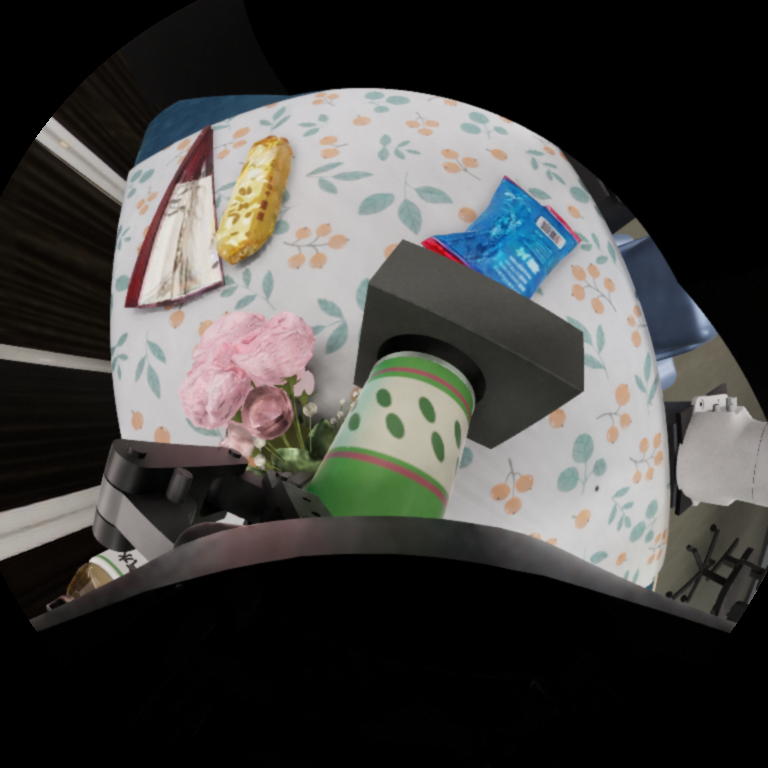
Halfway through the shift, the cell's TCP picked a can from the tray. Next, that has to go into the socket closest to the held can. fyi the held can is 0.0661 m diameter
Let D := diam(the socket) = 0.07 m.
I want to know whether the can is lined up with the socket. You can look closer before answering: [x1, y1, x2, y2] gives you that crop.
[260, 260, 560, 560]
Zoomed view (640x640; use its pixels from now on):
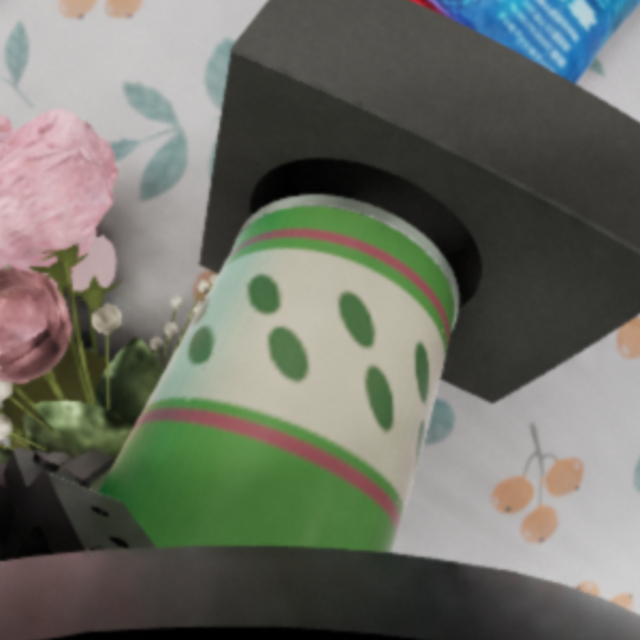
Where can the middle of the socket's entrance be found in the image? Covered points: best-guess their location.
(361, 248)
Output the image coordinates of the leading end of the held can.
(344, 285)
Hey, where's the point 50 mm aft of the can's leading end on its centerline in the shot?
(284, 435)
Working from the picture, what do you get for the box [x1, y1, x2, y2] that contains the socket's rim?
[250, 158, 481, 318]
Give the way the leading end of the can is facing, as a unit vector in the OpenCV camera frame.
[0.36, -0.70, 0.61]
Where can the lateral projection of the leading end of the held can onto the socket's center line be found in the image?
(349, 276)
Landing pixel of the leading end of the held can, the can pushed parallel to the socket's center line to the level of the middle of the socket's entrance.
(356, 257)
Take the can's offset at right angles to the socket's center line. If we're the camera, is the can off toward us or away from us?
away from us
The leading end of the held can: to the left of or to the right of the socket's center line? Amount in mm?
left, 0.5 mm
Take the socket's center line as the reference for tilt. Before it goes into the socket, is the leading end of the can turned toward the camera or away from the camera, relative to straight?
away
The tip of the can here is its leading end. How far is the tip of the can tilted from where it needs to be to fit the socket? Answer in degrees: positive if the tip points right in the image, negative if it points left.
-2°
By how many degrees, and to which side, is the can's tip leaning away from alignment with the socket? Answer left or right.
2 degrees, left
